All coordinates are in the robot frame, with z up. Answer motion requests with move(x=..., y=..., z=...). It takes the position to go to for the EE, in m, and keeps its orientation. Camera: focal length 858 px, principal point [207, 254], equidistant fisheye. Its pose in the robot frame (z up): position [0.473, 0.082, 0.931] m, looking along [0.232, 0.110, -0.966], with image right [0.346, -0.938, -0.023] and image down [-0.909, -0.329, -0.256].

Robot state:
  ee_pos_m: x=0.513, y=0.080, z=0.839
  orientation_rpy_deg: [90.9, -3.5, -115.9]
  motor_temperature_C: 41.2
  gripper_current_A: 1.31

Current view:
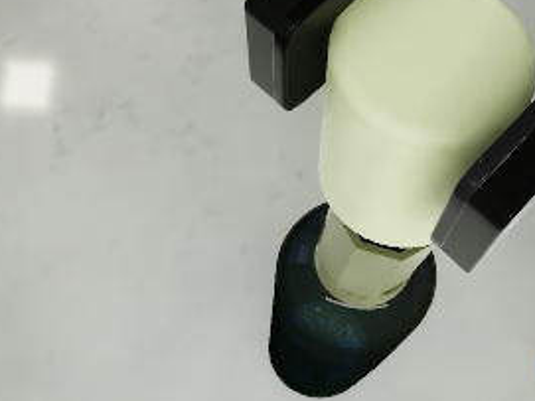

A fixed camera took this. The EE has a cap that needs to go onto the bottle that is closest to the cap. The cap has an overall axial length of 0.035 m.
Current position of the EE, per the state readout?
x=0.513, y=0.080, z=0.839
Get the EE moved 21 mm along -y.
move(x=0.513, y=0.059, z=0.839)
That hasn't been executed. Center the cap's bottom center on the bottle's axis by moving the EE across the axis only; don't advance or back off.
move(x=0.515, y=0.079, z=0.839)
